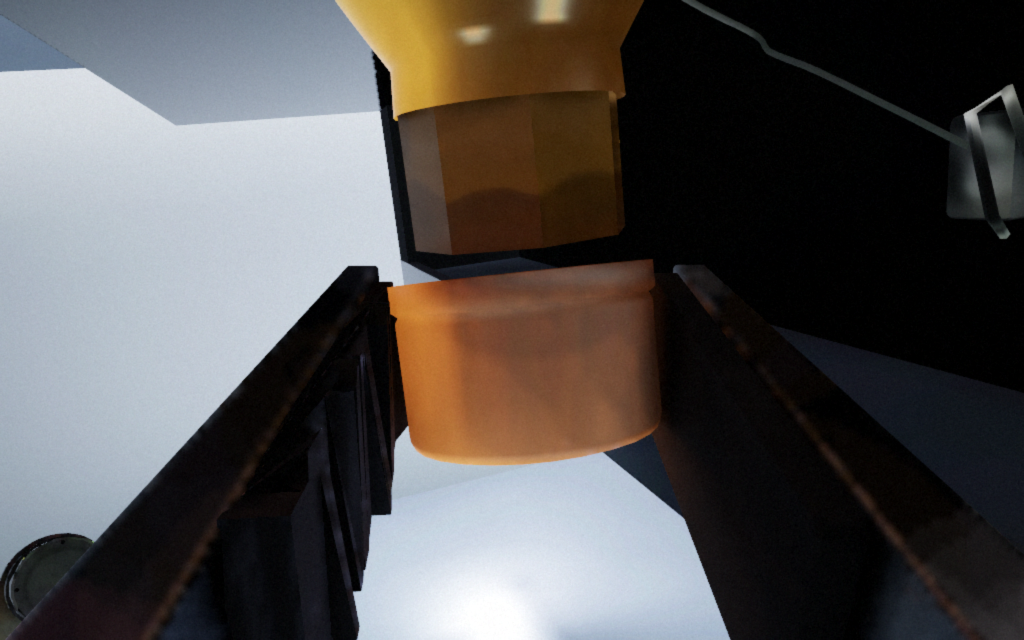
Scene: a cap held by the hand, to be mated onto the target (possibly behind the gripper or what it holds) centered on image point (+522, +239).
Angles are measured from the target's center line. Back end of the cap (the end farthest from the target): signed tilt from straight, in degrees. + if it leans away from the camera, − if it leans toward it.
-10°
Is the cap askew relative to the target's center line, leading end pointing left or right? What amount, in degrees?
0 degrees
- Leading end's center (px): [519, 273]
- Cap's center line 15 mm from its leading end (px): [532, 398]
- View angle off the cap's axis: 89 degrees
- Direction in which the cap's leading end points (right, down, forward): [-0.11, -0.99, -0.06]
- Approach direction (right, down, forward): [-0.10, -0.97, -0.22]
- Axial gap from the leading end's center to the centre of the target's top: 0.38 cm
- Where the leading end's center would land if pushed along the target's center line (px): [516, 242]
